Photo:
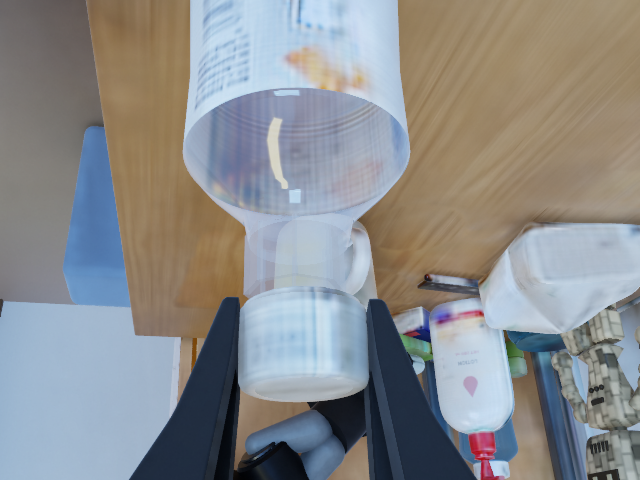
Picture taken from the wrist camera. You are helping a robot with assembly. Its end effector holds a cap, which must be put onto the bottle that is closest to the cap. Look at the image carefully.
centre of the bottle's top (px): (294, 293)
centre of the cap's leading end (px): (302, 306)
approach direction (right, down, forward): [-0.03, -0.89, 0.45]
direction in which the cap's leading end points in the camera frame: [-0.03, -0.90, 0.44]
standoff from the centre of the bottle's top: 3.8 mm
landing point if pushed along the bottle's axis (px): (301, 290)
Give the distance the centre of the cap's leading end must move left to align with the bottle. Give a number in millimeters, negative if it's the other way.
1.7
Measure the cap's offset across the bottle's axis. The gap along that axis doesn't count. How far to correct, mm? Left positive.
1.7 mm
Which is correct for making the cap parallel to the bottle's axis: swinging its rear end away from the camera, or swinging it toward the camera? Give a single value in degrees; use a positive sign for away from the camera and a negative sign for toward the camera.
-0.8
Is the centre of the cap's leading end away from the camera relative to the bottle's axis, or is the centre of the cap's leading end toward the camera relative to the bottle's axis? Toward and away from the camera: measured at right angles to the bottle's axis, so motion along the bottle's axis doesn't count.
toward
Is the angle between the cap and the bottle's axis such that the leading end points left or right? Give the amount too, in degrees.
left, 0.2°
